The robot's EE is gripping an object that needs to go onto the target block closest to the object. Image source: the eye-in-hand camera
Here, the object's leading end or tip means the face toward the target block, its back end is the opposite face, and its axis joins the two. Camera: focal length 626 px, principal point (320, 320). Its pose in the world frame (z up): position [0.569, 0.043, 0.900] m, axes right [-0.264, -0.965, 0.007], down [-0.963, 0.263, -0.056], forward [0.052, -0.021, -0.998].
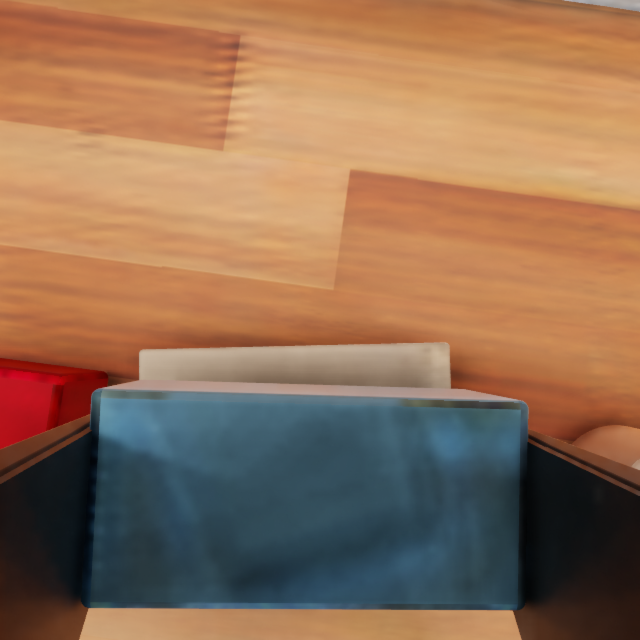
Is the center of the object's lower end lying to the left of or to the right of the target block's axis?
right

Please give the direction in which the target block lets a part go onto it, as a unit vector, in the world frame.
[0.00, 0.00, -1.00]

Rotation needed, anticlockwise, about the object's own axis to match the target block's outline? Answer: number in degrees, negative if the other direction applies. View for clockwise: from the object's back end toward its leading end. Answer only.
3

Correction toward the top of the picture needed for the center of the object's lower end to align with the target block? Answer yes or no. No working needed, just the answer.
yes

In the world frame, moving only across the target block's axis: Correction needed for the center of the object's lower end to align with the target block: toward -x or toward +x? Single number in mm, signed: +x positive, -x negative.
7

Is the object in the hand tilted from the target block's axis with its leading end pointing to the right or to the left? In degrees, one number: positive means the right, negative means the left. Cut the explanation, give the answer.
-4

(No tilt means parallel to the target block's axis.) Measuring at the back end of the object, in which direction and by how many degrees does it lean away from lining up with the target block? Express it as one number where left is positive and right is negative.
-4°

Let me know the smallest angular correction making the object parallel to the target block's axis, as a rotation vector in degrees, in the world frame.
[-3, 1, 0]

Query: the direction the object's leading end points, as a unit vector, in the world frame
[0.02, 0.06, -1.00]

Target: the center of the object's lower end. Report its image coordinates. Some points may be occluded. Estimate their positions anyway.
(303, 463)

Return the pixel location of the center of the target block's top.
(296, 421)

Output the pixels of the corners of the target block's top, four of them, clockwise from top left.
(136, 347), (452, 340), (457, 495), (137, 503)

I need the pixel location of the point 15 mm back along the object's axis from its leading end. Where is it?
(307, 480)

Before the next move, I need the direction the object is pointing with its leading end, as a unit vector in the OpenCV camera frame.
[-0.07, 0.05, 1.00]

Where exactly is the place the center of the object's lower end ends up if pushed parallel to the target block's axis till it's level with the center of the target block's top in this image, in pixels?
(303, 456)

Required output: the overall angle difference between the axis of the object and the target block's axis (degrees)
4
